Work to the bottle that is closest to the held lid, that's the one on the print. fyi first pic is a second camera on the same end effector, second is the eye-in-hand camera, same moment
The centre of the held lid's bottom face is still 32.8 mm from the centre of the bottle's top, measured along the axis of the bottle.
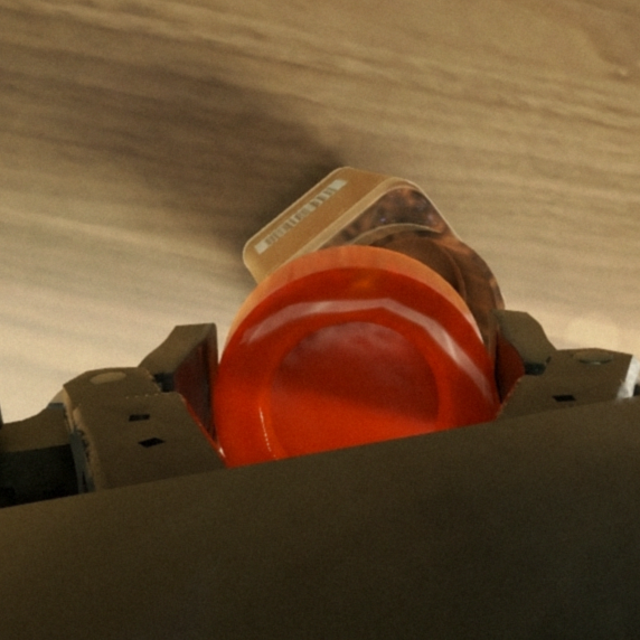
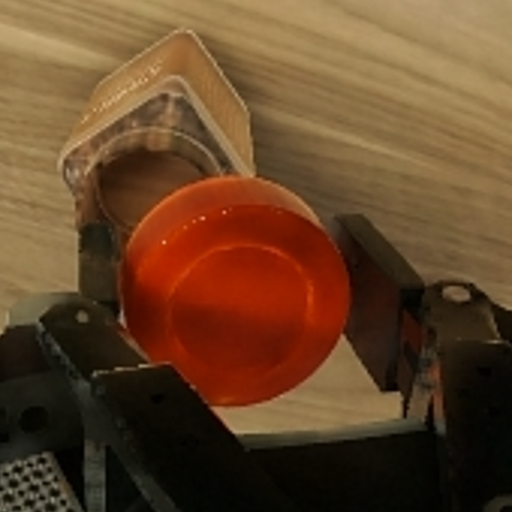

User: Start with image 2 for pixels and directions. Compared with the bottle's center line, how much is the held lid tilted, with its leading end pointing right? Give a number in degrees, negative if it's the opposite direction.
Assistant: -9

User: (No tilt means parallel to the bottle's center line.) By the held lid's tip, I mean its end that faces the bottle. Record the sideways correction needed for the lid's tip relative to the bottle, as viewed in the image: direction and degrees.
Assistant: Right, 9°

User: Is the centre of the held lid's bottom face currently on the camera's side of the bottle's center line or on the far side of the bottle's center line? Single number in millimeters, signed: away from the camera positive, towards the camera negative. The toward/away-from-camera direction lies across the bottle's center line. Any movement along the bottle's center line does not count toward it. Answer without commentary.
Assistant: -2.5

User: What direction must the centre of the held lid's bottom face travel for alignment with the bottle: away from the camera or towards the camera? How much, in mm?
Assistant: away, 2.5 mm

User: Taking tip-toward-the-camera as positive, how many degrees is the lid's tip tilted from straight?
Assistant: -4 degrees
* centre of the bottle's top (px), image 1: (416, 321)
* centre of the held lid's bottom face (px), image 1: (353, 375)
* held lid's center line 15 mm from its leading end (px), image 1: (355, 405)
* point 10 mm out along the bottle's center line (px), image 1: (428, 331)
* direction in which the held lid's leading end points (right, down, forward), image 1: [0.00, -0.15, 0.99]
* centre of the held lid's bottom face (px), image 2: (227, 278)
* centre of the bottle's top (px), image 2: (149, 216)
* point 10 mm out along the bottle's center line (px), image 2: (145, 234)
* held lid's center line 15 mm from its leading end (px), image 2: (240, 311)
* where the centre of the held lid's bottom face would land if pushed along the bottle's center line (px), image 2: (226, 214)
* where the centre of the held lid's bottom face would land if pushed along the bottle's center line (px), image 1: (324, 335)
